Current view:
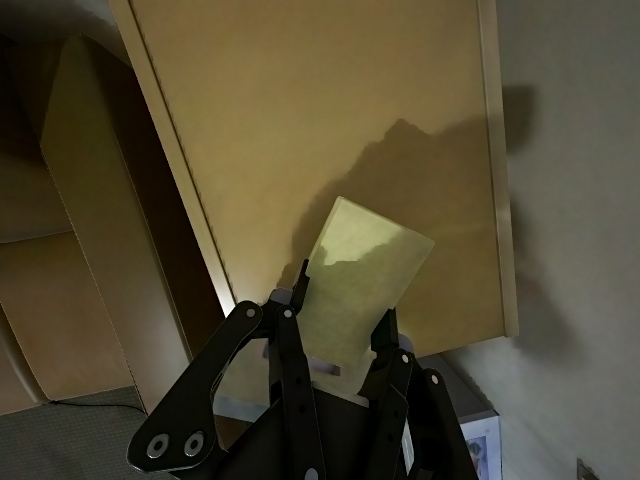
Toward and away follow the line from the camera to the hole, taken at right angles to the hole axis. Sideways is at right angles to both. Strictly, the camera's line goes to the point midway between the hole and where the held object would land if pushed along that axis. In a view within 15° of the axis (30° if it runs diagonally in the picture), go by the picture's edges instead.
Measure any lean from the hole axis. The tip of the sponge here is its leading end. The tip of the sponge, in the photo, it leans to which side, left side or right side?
left
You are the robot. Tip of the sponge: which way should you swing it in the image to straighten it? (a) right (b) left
a
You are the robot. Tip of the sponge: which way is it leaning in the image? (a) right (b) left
b
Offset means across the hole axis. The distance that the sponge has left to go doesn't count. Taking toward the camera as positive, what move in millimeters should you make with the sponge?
-13 mm
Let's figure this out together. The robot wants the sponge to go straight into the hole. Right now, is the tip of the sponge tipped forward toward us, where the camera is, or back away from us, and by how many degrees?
Forward toward us, 13 degrees.
